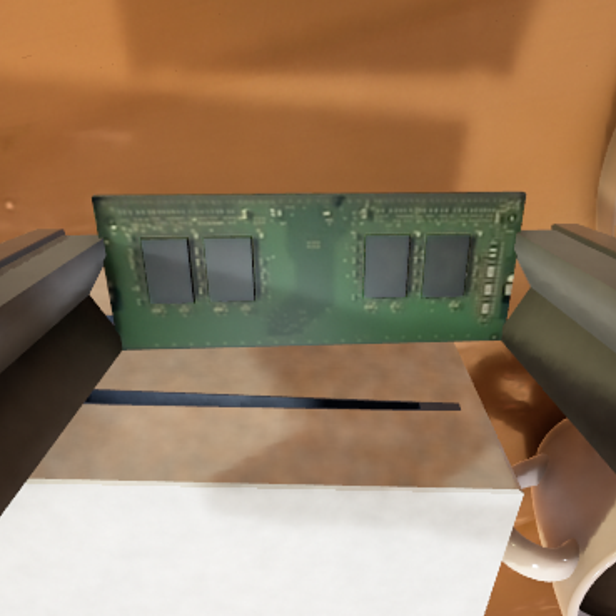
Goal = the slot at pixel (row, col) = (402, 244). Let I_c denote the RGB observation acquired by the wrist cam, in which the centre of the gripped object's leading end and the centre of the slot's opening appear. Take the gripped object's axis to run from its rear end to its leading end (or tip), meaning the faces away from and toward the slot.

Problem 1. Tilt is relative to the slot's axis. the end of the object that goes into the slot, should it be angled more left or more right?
left
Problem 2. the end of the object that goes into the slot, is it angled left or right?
right
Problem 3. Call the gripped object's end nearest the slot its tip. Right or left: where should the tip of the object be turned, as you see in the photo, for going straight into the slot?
left
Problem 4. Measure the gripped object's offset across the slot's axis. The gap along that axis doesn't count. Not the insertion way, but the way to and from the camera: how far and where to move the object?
4.4 mm farther from the camera
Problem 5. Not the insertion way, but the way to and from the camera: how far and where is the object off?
4.4 mm too close to the camera
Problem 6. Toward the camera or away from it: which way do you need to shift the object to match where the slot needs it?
Away
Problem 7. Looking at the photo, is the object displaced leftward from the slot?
No
